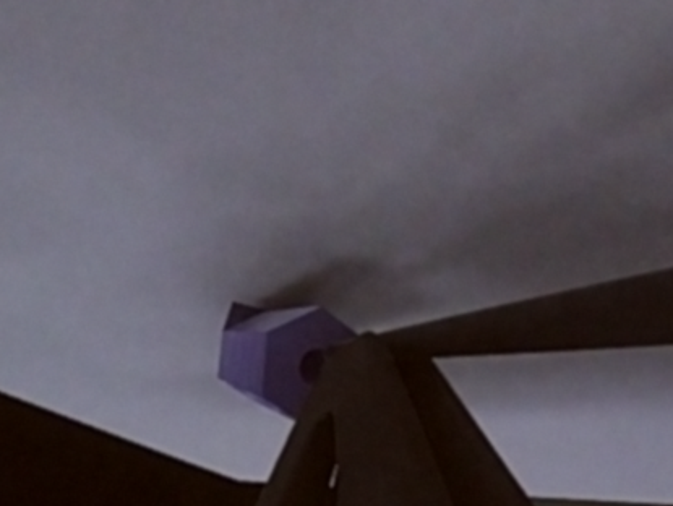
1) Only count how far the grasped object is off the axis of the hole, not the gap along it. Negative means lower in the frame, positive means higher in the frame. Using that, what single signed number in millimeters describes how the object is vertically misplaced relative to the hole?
+3.3 mm
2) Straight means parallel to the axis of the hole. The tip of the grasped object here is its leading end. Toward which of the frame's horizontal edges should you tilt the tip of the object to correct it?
Toward the top edge
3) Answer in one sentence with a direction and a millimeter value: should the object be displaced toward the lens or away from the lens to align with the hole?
It should be displaced 2.4 mm toward the lens.
